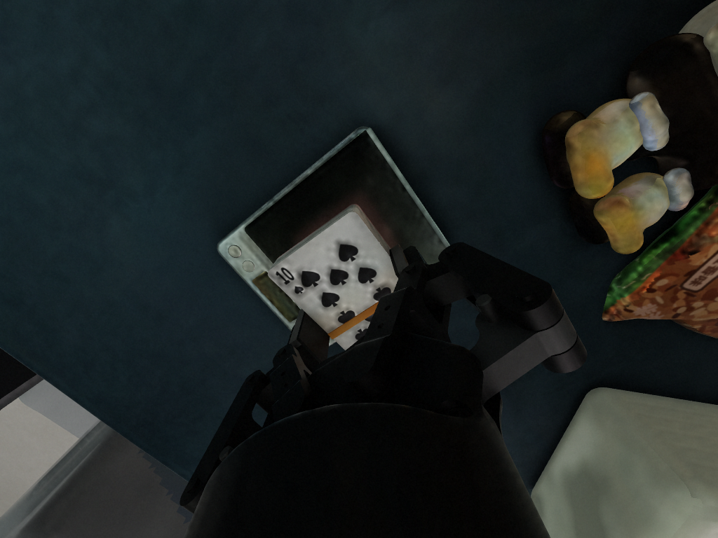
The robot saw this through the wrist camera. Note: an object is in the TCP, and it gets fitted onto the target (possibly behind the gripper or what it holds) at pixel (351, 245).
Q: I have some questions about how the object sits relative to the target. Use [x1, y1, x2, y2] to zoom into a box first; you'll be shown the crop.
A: [110, 70, 530, 490]
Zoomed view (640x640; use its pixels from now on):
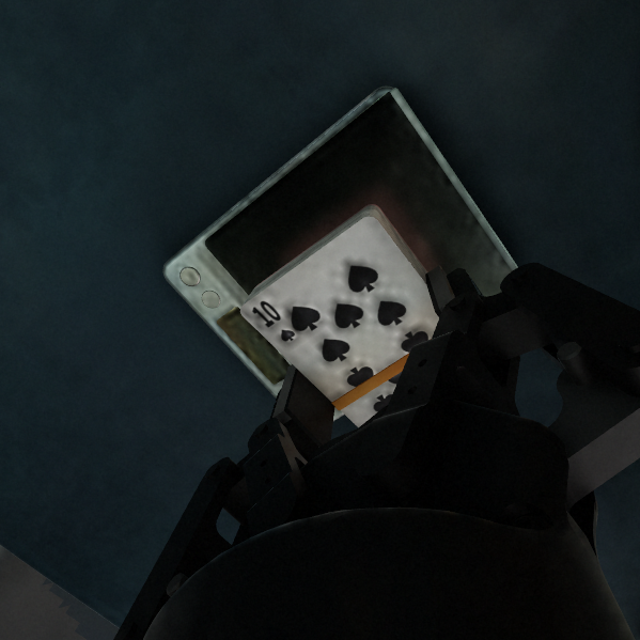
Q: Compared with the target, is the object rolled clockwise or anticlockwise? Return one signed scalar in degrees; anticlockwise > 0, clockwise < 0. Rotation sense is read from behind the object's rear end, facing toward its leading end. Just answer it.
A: -1
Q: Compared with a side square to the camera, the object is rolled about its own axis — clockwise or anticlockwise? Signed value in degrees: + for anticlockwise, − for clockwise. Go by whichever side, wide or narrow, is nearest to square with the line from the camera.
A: 27
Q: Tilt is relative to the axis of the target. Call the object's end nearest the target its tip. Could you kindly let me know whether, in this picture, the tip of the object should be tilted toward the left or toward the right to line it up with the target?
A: The tip should be tilted toward the right.
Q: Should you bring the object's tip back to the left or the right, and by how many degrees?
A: The right, 8°
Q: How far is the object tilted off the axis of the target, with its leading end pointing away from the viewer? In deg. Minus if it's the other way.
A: -8
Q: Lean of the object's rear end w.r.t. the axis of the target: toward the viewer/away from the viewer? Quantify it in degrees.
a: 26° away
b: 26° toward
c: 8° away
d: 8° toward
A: c
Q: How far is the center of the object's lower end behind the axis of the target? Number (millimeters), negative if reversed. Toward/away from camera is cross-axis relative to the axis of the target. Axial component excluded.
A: 19
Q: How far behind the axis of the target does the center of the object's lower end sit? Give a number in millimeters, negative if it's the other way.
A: 19
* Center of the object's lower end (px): (378, 326)
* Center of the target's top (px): (368, 267)
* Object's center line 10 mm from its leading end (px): (380, 339)
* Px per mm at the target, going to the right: 2.4
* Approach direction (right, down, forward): [0.03, -0.35, 0.94]
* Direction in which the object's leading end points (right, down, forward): [-0.09, -0.48, 0.87]
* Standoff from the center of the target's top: 16 mm
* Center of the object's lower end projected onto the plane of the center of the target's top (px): (379, 311)
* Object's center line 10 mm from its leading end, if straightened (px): (377, 336)
